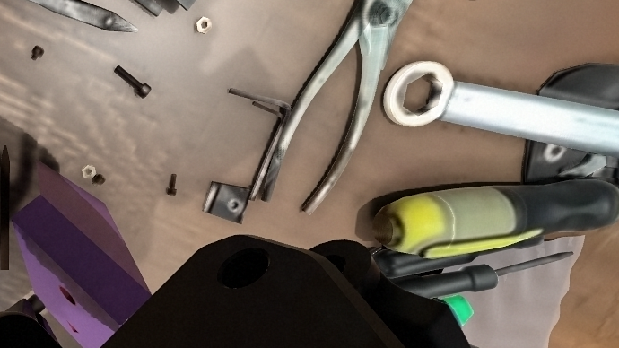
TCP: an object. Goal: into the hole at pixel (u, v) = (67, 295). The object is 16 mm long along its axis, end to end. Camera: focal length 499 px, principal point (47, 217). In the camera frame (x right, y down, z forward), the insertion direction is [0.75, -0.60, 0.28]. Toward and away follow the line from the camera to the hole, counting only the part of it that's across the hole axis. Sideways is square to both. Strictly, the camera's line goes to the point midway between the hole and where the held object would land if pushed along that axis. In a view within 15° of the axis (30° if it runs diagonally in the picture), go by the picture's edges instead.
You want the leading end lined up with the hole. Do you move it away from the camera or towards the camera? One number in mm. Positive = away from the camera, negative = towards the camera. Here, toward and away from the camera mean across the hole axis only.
+16
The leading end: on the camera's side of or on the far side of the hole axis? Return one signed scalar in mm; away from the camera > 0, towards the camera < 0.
-16
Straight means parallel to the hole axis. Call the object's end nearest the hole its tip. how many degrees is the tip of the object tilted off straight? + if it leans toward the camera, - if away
+12°
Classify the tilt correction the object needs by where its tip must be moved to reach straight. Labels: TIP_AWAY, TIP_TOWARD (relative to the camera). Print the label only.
TIP_AWAY
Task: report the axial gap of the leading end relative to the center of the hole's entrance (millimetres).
12 mm
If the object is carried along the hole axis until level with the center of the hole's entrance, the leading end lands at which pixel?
(65, 279)
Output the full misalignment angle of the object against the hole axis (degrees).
12°
